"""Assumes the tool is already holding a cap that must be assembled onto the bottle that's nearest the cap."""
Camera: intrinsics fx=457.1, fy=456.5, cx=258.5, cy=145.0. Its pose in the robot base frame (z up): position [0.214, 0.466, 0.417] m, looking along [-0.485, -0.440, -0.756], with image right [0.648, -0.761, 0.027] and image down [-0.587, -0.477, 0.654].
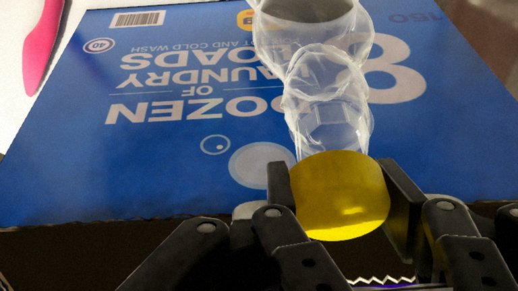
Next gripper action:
Swing the cap's tail end 7 degrees toward the viewer, pivoting on its leading end. Move the cap 2.7 mm to the right and 3.8 mm away from the viewer. Then guide it straight on.
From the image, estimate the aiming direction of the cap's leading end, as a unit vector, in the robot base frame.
[0.07, 0.10, -0.99]
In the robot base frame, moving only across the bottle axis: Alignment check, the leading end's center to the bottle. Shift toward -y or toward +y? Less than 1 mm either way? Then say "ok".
-y
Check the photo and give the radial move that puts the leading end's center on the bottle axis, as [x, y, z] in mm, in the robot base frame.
[0.0, -4.6, 0.0]
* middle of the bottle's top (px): (332, 149)
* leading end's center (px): (332, 180)
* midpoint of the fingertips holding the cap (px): (328, 181)
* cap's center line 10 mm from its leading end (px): (337, 203)
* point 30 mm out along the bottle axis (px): (345, 205)
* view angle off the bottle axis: 43 degrees
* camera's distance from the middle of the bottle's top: 18.5 cm
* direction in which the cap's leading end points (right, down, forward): [-0.06, -0.74, 0.67]
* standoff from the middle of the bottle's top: 20.6 mm
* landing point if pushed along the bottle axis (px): (324, 143)
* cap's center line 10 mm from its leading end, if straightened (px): (336, 201)
